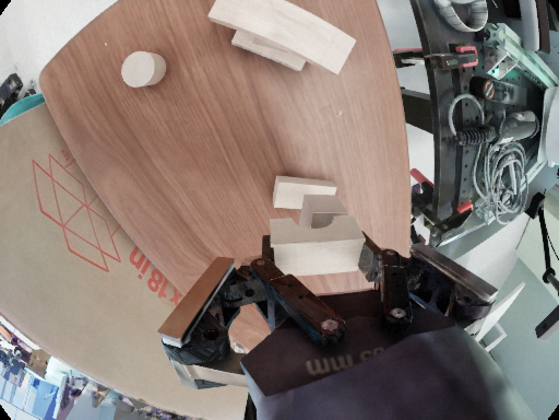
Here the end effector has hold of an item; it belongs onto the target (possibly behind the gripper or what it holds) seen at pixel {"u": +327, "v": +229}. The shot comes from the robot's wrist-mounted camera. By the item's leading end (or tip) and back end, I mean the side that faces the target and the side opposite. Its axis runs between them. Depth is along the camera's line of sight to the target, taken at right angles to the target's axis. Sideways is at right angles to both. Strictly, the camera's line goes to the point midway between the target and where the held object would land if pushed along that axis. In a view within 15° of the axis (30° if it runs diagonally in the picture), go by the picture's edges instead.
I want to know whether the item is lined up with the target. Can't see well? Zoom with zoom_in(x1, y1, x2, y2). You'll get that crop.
zoom_in(250, 160, 390, 300)
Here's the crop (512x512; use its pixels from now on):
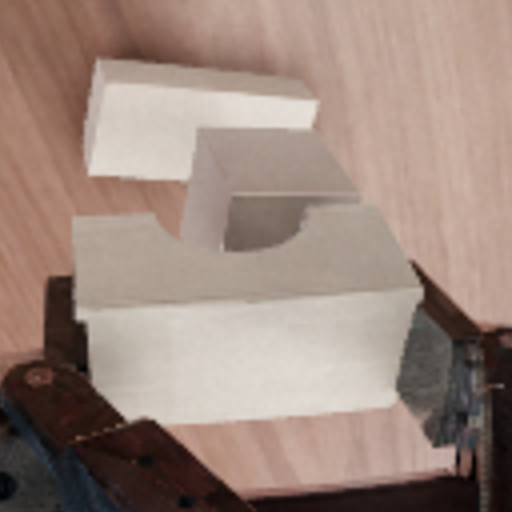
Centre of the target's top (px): (284, 255)
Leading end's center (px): (224, 269)
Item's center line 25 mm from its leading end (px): (247, 350)
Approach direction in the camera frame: [-0.15, -0.53, 0.83]
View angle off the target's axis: 42°
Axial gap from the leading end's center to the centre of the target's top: 3.5 mm
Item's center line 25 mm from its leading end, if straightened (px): (259, 352)
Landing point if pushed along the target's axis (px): (219, 258)
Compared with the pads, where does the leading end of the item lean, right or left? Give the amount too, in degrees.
0°
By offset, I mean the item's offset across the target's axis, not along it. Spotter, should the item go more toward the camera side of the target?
No
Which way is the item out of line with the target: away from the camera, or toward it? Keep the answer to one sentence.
It is out of line toward the camera.
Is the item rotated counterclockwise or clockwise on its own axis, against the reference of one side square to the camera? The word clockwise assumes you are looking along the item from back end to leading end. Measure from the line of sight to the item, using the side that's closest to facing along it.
Clockwise
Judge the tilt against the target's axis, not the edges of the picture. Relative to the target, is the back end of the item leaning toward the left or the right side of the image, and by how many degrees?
Toward the left side, 4 degrees
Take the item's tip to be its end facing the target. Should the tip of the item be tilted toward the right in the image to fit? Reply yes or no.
no
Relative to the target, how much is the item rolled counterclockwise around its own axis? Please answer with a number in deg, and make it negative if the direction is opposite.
6
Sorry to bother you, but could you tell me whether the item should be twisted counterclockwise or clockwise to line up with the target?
Clockwise
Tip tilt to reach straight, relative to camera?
4° toward the camera.
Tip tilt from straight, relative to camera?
4° away from the camera.
